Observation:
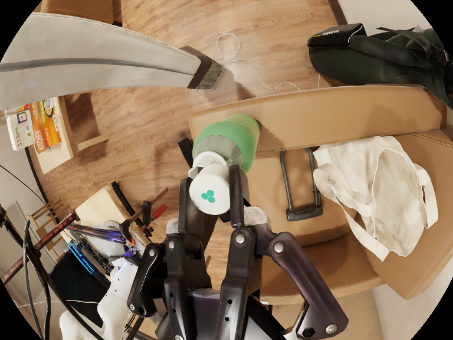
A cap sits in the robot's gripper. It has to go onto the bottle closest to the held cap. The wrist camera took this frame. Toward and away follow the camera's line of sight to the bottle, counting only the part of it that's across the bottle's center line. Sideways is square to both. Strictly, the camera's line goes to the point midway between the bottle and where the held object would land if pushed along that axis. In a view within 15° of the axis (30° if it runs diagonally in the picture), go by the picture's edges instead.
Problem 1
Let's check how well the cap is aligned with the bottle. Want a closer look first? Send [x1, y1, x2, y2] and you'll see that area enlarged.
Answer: [160, 110, 280, 230]
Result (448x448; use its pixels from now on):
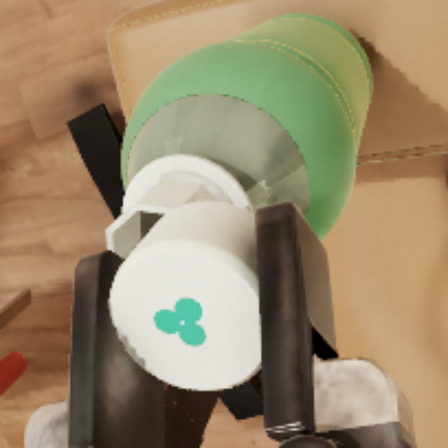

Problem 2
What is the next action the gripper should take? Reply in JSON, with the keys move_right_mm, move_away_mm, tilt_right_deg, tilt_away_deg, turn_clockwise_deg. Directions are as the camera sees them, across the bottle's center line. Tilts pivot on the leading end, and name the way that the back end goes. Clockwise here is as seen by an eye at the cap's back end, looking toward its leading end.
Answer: {"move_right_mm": -11.4, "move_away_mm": 7.8, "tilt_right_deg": -1, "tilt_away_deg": 1, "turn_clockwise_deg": 0}

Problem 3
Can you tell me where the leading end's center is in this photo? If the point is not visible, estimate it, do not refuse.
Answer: [215, 273]

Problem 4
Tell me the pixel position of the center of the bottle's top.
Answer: [157, 258]

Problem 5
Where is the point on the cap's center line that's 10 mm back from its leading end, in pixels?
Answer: [202, 298]

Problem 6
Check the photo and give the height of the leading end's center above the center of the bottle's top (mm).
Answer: 5

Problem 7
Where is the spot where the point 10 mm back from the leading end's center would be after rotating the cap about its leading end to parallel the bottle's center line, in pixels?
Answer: [201, 299]

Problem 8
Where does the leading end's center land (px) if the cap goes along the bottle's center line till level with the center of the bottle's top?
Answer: [222, 263]

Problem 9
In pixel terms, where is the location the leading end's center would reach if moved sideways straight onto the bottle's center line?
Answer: [149, 268]

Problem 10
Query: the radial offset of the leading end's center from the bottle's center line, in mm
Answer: 14
